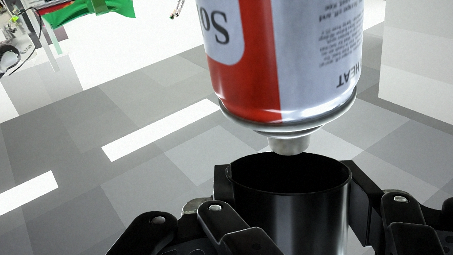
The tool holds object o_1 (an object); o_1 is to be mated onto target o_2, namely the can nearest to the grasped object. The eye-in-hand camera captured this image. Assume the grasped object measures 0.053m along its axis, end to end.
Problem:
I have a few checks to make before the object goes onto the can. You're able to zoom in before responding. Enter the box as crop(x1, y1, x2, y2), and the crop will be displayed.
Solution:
crop(180, 45, 390, 255)
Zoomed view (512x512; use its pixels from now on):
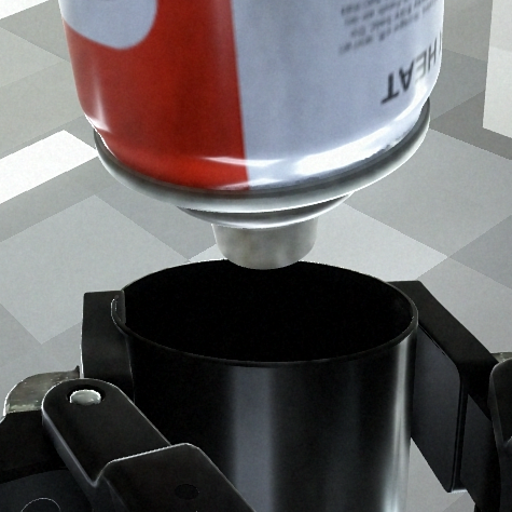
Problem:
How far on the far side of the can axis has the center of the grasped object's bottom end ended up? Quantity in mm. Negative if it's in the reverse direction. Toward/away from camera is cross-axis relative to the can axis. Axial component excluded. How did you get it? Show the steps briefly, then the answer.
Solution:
Leading end at x=260, y=302, can at x=266, y=240
Gap along the axis ≈ 13.0 mm
Pushed straight on, it lands at x=255, y=243
Its miss has a component of 1.2 px to the near side
Scale that way ≈ 3.59 px/mm
Offset = 1.2 / 3.59 = 0.3 mm
Answer: -0.3
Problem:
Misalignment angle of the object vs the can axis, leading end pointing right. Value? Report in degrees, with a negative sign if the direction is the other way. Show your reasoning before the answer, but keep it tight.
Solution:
Leading end at x=260, y=302
30 mm back along its center line: x=259, y=456
If it were straight, that would be at x=270, y=419
The difference has a component of 13.4 px left
At about 5.35 px/mm, that's 13.4 / 5.35 = 2.5 mm
Its back end leans asin(2.5 / 30) = 5° that way, so its leading end points right
Answer: 5
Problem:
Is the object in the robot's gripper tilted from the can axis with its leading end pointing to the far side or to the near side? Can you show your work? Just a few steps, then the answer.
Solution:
Leading end at x=260, y=302
30 mm back along its center line: x=259, y=456
If it were straight, that would be at x=270, y=419
The difference has a component of 43.6 px to the near side
At about 4.15 px/mm, that's 43.6 / 4.15 = 10.5 mm
Its back end leans asin(10.5 / 30) = 20° that way, so its leading end points to the far side
Answer: far side
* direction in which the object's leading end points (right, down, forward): [-0.03, -0.97, -0.23]
